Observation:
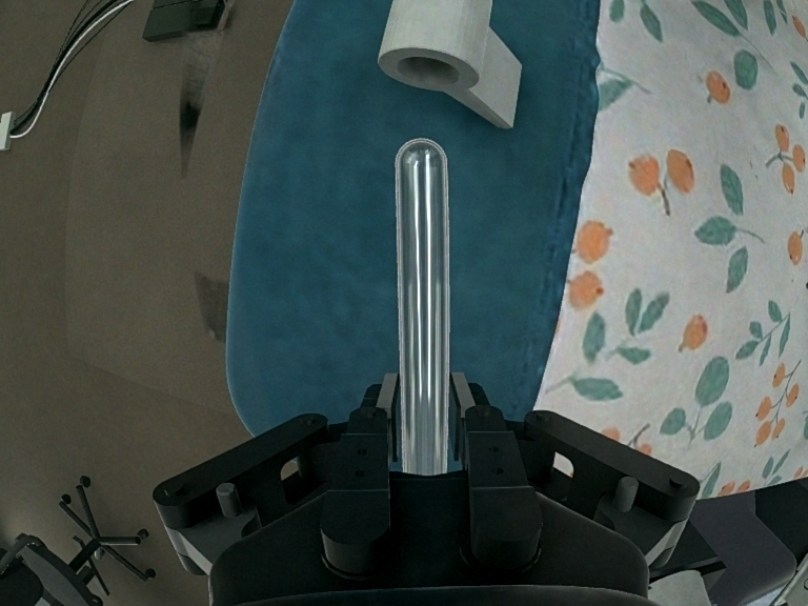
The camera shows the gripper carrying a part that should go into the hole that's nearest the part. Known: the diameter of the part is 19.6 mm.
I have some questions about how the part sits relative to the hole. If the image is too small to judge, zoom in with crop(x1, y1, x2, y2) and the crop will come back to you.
crop(220, 0, 630, 410)
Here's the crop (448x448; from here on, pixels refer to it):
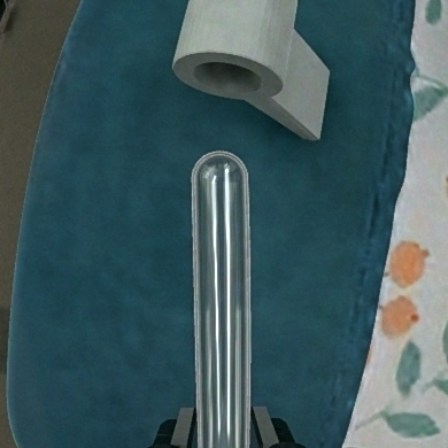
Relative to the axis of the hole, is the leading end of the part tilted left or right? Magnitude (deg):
Left, 12°
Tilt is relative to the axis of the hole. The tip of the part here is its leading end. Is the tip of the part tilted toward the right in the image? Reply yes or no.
no
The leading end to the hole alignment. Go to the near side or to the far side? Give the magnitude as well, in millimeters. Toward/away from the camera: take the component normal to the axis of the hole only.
Near side, 7.4 mm
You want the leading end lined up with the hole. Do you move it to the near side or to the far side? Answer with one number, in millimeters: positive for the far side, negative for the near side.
-7.4
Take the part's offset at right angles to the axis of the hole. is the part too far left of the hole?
no
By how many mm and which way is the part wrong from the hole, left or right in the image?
2.2 mm right
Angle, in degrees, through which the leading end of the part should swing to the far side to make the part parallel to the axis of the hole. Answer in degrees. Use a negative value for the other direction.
-2
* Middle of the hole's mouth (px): (227, 78)
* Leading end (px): (219, 152)
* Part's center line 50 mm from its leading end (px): (222, 293)
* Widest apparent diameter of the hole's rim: 71 px
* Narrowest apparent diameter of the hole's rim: 28 px
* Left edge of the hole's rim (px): (192, 72)
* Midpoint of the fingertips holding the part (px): (223, 437)
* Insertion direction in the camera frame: [0.19, -0.96, -0.19]
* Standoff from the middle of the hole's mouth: 25.9 mm
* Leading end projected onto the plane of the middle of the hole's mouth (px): (232, 87)
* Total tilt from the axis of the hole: 12°
